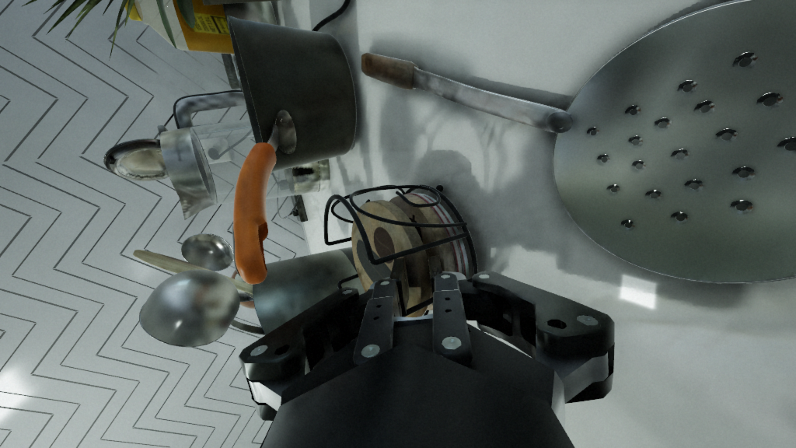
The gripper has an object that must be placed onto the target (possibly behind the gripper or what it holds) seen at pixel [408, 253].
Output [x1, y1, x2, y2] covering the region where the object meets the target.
[270, 150, 500, 380]
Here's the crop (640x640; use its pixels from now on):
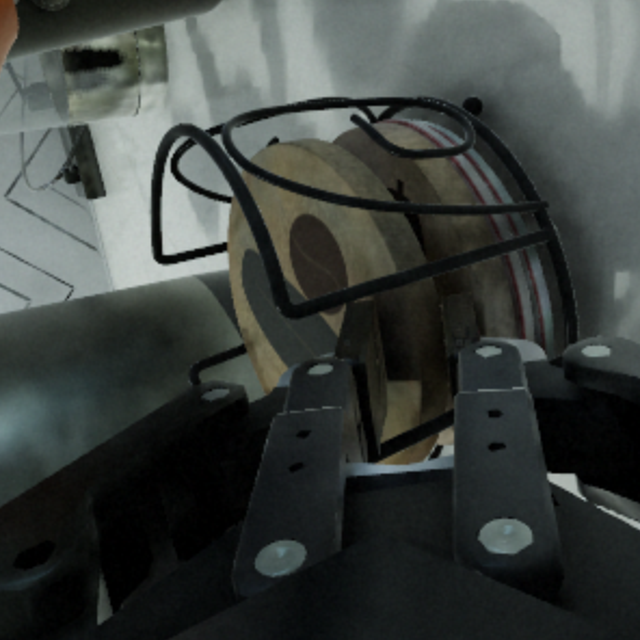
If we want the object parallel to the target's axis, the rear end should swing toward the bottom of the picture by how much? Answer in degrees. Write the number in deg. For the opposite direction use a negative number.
0
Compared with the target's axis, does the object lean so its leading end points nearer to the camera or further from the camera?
Further
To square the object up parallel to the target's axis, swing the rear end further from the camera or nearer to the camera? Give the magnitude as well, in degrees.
9 deg further
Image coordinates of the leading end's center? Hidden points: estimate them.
(334, 307)
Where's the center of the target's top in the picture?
(386, 287)
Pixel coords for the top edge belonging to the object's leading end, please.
(282, 147)
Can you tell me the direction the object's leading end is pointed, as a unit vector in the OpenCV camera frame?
[0.81, -0.20, 0.56]
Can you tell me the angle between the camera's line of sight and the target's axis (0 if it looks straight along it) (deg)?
64
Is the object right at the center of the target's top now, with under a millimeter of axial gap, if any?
No
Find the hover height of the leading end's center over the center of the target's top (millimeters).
18.0
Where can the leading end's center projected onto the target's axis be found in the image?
(334, 305)
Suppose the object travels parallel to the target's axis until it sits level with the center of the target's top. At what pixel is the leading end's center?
(386, 289)
